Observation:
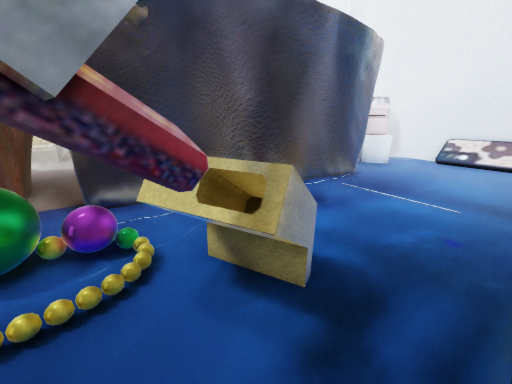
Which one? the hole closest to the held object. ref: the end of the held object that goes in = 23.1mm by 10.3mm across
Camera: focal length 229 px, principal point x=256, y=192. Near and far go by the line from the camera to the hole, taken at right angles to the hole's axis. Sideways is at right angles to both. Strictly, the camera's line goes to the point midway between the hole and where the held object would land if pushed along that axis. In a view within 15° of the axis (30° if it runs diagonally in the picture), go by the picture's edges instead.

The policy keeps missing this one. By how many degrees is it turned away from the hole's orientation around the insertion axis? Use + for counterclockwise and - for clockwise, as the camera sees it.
-29°
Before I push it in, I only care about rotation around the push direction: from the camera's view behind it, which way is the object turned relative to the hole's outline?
Clockwise
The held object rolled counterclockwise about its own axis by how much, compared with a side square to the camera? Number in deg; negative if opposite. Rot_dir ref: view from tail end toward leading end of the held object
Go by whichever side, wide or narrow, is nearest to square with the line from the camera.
-12
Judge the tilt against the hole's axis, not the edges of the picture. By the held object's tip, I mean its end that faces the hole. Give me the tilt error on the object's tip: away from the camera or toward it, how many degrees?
Toward the camera, 9°
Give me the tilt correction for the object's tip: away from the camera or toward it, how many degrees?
Away from the camera, 9°
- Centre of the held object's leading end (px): x=184, y=159
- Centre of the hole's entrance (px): x=229, y=189
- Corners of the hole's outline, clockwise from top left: x=204, y=167, x=268, y=175, x=258, y=215, x=193, y=201
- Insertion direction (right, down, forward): [0.39, 0.28, 0.88]
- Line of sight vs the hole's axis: 35°
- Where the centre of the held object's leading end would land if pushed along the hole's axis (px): x=229, y=187
